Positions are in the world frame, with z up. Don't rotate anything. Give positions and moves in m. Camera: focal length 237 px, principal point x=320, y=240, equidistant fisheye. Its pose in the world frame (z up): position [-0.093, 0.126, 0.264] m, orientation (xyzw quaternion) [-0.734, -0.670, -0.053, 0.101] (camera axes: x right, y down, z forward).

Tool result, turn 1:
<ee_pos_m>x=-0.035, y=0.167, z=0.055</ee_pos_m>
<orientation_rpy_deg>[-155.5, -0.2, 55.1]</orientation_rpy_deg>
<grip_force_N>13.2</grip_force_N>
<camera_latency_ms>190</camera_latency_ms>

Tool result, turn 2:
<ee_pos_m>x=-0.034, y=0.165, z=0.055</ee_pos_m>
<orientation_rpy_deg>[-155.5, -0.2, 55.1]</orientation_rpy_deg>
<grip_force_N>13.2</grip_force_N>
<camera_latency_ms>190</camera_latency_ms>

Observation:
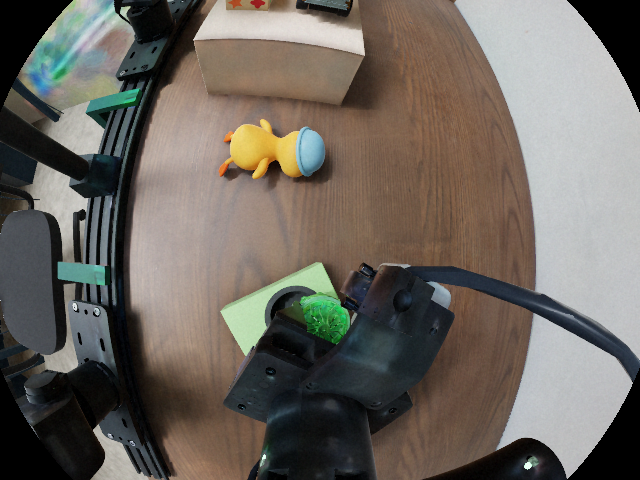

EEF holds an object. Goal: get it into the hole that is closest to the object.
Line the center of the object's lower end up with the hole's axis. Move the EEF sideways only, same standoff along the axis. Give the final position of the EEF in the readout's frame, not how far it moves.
x=-0.033, y=0.147, z=0.055
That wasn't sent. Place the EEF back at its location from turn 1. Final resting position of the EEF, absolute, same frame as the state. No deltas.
x=-0.035, y=0.167, z=0.055
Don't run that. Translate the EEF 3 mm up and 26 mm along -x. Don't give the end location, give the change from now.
x=-0.026, y=0.000, z=0.003
